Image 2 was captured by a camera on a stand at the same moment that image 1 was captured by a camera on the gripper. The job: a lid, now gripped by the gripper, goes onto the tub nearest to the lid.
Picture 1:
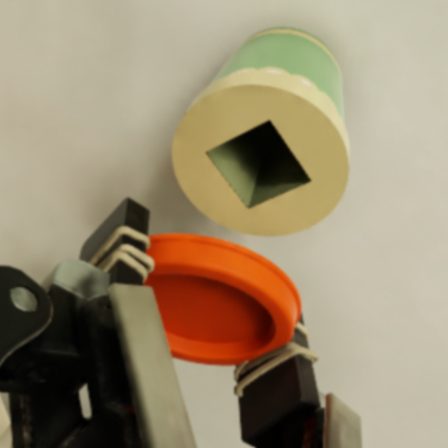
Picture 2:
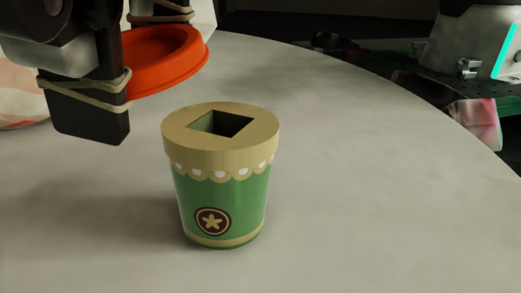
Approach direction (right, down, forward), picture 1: [0.21, -0.59, 0.78]
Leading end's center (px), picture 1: (202, 295)
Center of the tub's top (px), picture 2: (220, 122)
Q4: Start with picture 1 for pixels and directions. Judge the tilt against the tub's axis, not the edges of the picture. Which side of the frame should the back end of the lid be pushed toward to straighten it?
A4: Left
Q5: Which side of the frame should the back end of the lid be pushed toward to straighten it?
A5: Left
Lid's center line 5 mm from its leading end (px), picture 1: (198, 311)
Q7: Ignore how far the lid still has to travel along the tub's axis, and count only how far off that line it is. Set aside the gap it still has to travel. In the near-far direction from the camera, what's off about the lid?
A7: It's too far from the camera.
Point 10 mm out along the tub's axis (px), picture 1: (251, 188)
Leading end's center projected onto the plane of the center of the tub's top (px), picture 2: (145, 125)
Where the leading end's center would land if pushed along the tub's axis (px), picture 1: (220, 241)
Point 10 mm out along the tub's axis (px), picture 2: (220, 98)
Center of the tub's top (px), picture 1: (258, 166)
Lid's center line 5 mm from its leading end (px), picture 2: (132, 54)
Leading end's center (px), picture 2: (137, 68)
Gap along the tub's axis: 22 mm
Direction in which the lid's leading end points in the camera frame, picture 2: [0.15, 0.80, 0.58]
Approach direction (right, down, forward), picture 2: [-0.03, 0.88, 0.47]
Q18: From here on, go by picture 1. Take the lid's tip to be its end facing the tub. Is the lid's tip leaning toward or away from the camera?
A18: It's leaning toward the camera.
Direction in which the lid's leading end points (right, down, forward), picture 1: [0.17, -0.76, 0.63]
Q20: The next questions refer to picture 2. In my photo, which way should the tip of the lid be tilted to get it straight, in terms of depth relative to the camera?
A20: Toward the camera
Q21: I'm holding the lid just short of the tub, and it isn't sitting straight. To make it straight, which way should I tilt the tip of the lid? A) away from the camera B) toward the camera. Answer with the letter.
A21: B
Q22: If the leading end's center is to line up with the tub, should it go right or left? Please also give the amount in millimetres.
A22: Right, 29 mm
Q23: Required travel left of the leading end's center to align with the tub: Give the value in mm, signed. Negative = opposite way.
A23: -29
